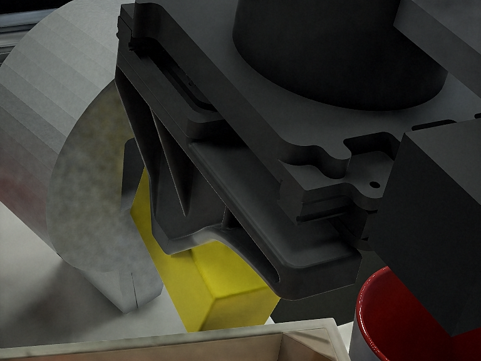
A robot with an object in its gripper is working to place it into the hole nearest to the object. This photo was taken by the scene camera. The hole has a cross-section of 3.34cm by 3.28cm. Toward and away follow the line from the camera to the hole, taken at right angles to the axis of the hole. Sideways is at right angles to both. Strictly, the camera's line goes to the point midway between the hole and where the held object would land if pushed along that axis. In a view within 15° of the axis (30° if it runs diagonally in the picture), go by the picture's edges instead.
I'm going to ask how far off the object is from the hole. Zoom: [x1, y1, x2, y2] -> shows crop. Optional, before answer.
[80, 61, 380, 361]
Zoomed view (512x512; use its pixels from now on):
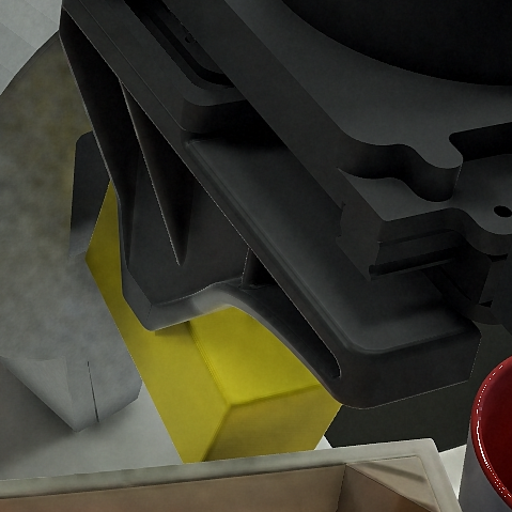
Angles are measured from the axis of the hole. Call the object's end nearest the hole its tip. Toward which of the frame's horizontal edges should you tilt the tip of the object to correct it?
Toward the bottom edge
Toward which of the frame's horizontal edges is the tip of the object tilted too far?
Toward the top edge
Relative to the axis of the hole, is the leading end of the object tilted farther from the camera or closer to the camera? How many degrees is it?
farther, 1°
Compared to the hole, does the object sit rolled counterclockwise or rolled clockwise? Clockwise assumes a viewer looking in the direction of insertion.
clockwise
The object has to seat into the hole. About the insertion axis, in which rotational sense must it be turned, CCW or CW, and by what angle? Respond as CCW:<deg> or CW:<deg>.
CCW:2
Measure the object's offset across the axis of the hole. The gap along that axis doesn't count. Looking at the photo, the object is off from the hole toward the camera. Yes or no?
No
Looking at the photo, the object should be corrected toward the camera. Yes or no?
Yes
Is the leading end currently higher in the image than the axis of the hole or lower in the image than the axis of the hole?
lower
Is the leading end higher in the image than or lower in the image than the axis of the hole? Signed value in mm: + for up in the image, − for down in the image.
-2
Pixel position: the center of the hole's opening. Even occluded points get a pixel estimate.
(132, 172)
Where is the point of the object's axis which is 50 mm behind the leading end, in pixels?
(256, 390)
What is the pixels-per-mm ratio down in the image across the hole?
4.6
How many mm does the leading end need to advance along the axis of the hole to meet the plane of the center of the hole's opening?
8 mm
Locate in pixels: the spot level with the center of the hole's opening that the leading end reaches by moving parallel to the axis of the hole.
(133, 186)
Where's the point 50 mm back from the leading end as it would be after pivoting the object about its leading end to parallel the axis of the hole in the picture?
(320, 332)
